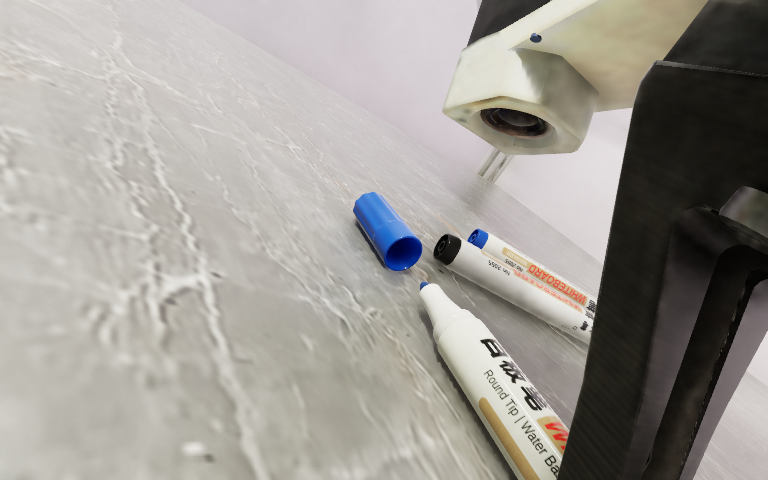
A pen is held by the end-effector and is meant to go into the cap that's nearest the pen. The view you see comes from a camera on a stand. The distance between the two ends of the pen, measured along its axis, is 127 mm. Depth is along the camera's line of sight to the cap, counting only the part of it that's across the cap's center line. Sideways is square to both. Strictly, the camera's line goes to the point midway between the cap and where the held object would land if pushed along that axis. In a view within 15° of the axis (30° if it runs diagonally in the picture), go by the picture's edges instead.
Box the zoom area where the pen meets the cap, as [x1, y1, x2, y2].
[320, 200, 490, 370]
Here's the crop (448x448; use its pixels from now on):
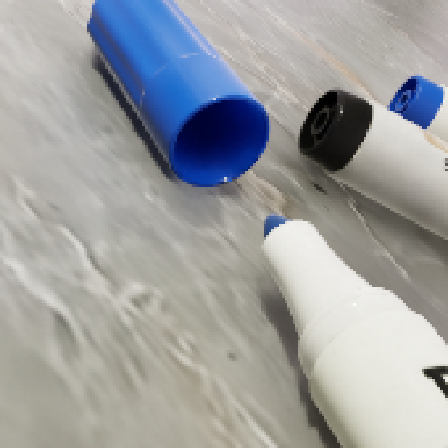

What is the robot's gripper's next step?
It's lined up and straight, so push it straight in.

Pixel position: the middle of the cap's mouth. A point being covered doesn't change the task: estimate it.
(220,142)

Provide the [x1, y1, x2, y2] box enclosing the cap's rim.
[176, 101, 264, 182]

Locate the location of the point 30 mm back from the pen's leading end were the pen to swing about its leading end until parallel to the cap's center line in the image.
(408,408)

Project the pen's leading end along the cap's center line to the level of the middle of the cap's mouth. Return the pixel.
(210,137)

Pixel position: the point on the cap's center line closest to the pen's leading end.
(279,222)
